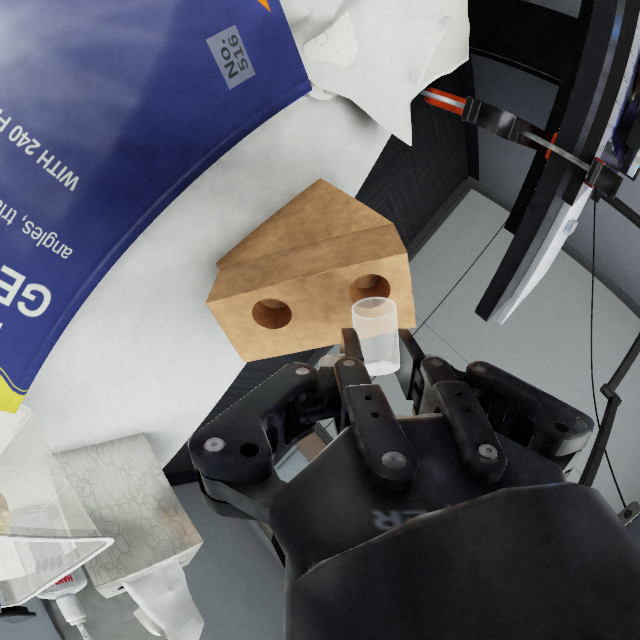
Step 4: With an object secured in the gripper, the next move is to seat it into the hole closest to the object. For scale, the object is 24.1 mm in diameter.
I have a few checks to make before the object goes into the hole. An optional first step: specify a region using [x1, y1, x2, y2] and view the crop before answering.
[290, 230, 450, 390]
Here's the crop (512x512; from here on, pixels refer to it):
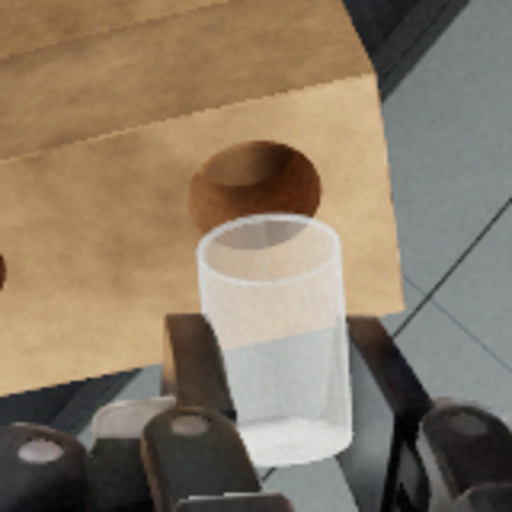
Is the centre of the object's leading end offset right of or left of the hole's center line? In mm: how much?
0.4 mm right
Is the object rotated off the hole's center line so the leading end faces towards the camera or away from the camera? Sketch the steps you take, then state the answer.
If it were straight, the object would be seen about 40° from end-on
It's seen about 62° from end-on
Its tail end leans 62 - 40 = 22° away from the camera, so its leading end points towards the camera
Answer: towards
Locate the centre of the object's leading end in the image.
(268, 249)
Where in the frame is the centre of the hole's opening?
(254, 197)
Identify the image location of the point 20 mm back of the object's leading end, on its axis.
(276, 360)
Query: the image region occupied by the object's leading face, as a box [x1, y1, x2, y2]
[196, 212, 340, 282]
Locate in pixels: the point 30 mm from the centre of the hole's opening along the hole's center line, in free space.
(278, 310)
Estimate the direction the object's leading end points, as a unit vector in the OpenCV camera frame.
[0.01, -0.89, 0.45]
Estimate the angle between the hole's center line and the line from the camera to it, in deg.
38
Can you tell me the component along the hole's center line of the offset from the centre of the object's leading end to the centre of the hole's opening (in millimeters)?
17.5
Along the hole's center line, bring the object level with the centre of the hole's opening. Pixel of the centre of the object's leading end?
(254, 187)
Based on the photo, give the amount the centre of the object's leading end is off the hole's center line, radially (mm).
2.2
